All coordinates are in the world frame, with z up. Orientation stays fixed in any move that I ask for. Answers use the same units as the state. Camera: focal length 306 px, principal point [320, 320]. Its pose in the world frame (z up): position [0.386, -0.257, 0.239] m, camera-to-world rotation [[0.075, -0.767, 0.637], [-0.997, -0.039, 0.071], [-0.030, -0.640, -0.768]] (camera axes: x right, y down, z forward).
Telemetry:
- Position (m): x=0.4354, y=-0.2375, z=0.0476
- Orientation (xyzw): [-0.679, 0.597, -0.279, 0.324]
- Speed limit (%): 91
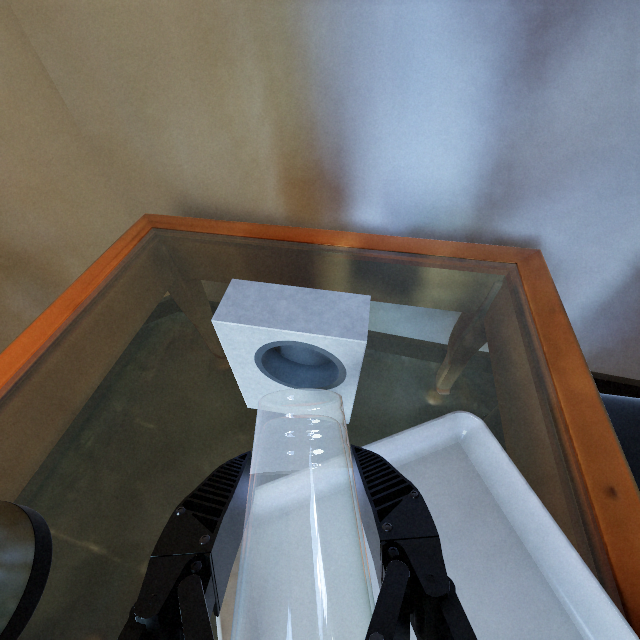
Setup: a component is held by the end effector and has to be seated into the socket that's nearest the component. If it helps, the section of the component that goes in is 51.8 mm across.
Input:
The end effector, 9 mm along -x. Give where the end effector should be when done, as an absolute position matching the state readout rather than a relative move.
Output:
x=0.4264, y=-0.2375, z=0.0476
